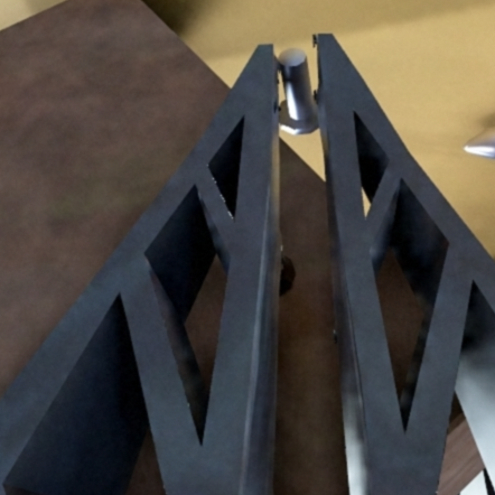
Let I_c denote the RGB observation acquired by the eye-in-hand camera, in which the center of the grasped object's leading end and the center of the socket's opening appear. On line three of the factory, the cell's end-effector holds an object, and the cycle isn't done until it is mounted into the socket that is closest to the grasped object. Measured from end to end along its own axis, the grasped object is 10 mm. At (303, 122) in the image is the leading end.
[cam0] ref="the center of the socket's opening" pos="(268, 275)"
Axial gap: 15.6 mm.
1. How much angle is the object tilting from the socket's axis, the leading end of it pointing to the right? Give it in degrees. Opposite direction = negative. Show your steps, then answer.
Leading end at (303, 122)
10 mm back along its center line: (291, 52)
If it were straight, that would be at (290, 51)
The difference has a component of 0.8 px to the right
At about 10.36 px/mm, that's 0.8 / 10.36 = 0.1 mm
Its back end leans asin(0.1 / 10) = 1° that way, so its leading end points to the left
So: -1

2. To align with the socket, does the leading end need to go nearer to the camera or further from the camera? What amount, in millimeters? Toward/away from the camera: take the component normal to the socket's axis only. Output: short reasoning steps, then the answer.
Leading end at (303, 122), socket at (268, 275)
Gap along the axis ≈ 15.6 mm
Pushed straight in, it lands at (319, 208)
Its miss has a component of 51.9 px further from the camera
Scale that way ≈ 7.19 px/mm
Offset = 51.9 / 7.19 = 7.2 mm
So: 7.2 mm nearer
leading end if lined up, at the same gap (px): (243, 191)
